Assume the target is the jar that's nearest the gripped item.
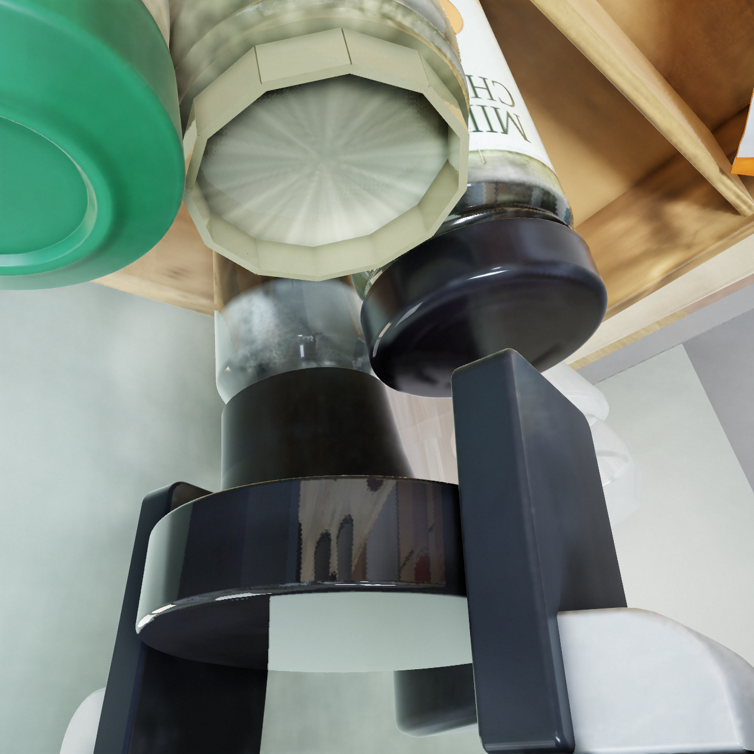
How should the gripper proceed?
Swing the gripped item's back end 10° right and 4° away from the camera, pivoting on its leading end. Shift the gripped item 6.9 mm right and 9.8 mm toward the camera. Then slide it straight on.
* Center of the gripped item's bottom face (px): (351, 551)
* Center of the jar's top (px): (331, 192)
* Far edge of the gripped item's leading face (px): (364, 597)
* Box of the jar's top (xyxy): [185, 65, 470, 279]
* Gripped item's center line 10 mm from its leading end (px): (351, 633)
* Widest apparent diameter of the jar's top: 290 px
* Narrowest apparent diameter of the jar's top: 209 px
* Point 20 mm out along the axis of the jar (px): (355, 301)
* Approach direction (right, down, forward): [-0.19, -0.87, 0.46]
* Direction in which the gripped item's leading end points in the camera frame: [-0.02, -0.85, 0.53]
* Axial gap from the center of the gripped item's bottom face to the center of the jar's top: 51.0 mm
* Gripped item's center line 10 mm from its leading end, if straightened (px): (365, 632)
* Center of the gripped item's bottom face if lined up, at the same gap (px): (403, 519)
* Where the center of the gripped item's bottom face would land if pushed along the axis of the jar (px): (296, 242)
